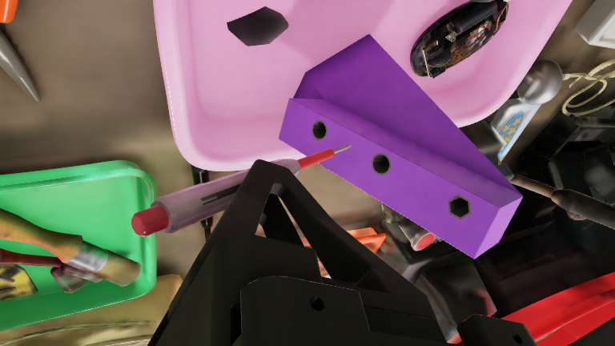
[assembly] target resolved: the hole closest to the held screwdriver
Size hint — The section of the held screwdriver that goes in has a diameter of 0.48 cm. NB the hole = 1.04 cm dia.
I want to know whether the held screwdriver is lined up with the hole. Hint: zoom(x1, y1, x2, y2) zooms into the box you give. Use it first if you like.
zoom(310, 90, 410, 190)
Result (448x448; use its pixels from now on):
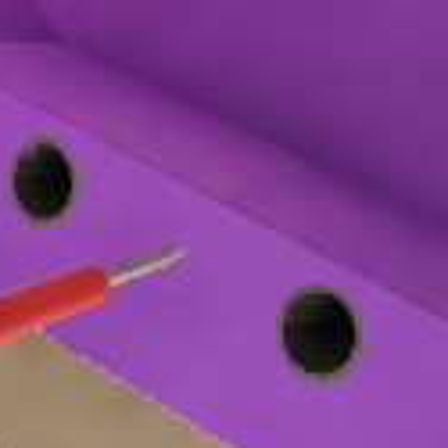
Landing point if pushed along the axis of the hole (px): (241, 243)

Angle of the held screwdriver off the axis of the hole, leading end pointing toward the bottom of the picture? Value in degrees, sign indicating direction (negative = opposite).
-8

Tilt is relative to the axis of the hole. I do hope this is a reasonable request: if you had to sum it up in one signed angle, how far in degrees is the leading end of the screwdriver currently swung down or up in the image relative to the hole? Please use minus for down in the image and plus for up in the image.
+8°
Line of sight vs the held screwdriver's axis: 30°
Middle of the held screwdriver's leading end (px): (184, 248)

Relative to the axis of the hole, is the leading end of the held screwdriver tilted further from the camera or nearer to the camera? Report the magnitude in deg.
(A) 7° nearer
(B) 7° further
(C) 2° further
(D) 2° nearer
B

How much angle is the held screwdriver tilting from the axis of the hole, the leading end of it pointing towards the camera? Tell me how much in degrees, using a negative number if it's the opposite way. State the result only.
-7

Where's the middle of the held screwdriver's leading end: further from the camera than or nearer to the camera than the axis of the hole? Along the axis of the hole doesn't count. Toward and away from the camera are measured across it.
Further

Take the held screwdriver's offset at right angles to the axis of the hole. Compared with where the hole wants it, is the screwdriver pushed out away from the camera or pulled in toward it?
Pushed out
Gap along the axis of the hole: 12.4 mm

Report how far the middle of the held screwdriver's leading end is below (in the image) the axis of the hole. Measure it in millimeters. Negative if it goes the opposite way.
-12.3

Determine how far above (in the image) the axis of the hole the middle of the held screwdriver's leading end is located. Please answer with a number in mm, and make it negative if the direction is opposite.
+12.3
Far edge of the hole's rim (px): (282, 336)
